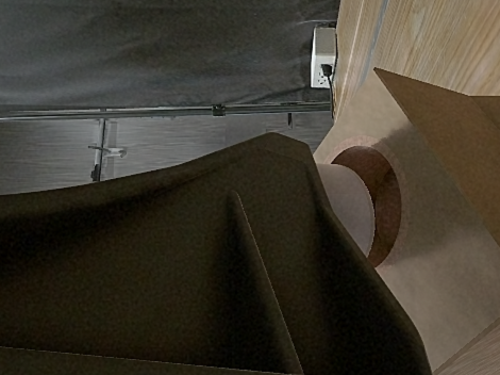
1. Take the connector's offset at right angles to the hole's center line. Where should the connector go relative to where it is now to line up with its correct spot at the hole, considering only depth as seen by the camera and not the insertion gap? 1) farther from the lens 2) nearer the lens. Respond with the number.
2
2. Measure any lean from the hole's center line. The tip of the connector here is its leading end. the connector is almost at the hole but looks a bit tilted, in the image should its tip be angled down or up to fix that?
its tip should be angled down.
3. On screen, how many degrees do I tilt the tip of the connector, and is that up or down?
3°, down
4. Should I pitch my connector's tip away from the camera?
No.
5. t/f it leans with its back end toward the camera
true
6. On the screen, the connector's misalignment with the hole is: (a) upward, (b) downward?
(b) downward
